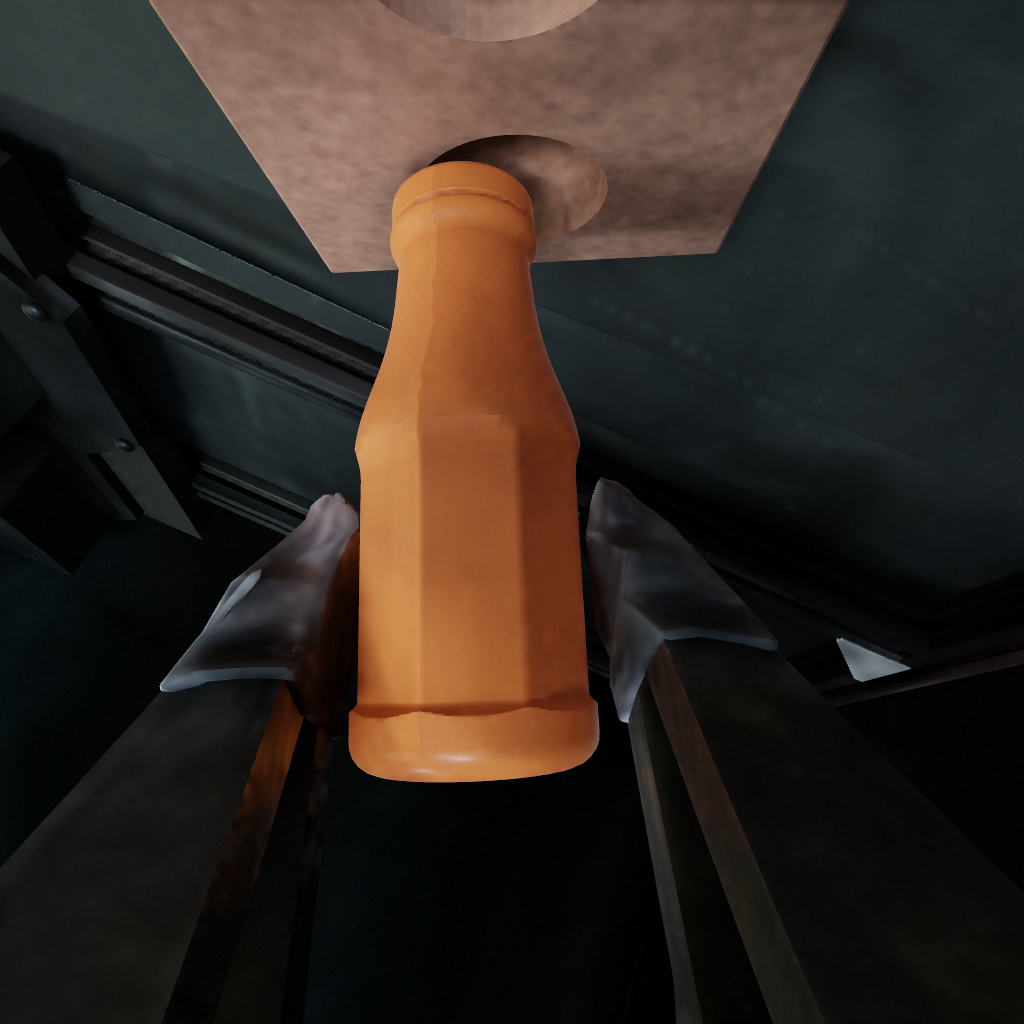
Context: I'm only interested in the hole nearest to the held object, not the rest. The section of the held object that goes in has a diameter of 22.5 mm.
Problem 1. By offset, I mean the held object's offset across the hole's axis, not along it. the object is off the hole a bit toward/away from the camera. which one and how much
toward, 3.0 mm
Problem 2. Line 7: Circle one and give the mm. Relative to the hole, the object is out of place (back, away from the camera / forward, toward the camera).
Forward, toward the camera, 3.0 mm
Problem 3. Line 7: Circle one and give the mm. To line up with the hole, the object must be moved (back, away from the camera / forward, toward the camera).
Back, away from the camera, 3.0 mm
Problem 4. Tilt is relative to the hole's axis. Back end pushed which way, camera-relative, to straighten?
Away from the camera.
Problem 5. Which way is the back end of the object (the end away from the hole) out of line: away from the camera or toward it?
Toward it
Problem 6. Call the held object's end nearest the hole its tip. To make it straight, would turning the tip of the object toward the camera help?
Yes
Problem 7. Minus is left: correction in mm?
7.2 mm
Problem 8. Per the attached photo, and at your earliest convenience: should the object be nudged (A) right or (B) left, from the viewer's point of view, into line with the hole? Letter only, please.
A
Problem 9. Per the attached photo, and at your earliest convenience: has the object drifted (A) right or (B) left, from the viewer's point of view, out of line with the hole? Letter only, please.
B
